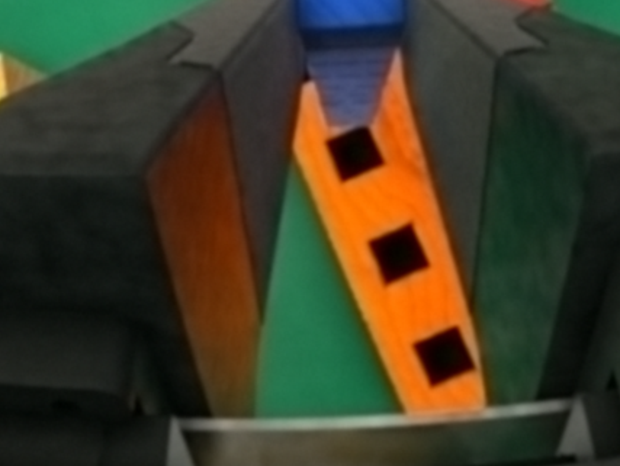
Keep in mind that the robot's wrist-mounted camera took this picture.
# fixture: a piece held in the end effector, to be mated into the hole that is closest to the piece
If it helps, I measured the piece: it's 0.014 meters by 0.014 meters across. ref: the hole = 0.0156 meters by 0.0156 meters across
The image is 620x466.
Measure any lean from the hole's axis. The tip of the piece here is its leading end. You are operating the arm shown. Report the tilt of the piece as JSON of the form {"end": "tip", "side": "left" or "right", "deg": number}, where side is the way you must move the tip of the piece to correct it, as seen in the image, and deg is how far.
{"end": "tip", "side": "right", "deg": 10}
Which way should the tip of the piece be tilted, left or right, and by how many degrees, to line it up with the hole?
Right, 10 degrees
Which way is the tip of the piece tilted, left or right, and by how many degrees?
Left, 10 degrees
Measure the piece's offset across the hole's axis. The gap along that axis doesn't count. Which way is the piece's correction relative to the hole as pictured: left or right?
Left
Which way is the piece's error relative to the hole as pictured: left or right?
Right
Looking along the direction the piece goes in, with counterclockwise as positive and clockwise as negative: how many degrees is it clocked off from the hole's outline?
-21°
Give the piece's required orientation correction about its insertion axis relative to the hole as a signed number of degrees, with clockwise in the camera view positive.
-21°
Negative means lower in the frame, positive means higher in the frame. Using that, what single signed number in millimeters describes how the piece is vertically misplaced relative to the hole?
+9.4 mm
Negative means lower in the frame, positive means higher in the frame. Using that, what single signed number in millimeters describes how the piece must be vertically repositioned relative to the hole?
-9.4 mm
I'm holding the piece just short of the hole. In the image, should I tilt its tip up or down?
Down
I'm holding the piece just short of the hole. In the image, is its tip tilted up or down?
Up
